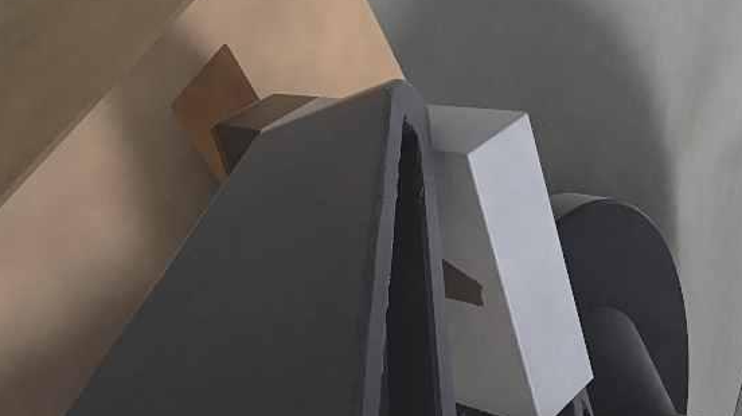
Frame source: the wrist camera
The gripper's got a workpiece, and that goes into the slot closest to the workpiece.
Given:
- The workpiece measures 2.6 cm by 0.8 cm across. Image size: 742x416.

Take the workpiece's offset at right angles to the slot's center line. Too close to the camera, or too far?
Too close.

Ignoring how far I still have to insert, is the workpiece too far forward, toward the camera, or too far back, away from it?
It's too far forward.

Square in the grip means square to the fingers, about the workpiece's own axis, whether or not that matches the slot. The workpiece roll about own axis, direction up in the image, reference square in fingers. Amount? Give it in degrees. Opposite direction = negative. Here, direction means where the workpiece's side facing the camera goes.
+17

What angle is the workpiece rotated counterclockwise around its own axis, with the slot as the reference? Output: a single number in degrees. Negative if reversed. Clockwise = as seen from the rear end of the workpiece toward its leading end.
-18

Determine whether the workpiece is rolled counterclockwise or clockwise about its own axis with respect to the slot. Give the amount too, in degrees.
Clockwise, 18°

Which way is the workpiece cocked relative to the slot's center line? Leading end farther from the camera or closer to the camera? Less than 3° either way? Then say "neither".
Farther

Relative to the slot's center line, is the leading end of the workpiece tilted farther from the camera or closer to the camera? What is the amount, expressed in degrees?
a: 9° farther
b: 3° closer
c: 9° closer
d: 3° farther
a

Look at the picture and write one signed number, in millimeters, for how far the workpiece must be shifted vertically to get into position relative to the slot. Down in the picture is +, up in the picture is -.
-5 mm

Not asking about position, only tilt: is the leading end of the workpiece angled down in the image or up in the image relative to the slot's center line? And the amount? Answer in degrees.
0°

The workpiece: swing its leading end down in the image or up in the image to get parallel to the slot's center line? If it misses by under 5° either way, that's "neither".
neither
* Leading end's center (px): x=272, y=222
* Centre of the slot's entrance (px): x=258, y=169
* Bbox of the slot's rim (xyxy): [169, 41, 333, 286]
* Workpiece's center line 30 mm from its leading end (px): x=490, y=264
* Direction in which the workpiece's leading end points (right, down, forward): [-0.72, -0.04, 0.69]
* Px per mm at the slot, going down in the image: 9.5
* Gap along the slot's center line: 4 mm
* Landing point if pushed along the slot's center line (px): x=244, y=216
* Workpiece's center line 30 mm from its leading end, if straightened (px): x=521, y=269
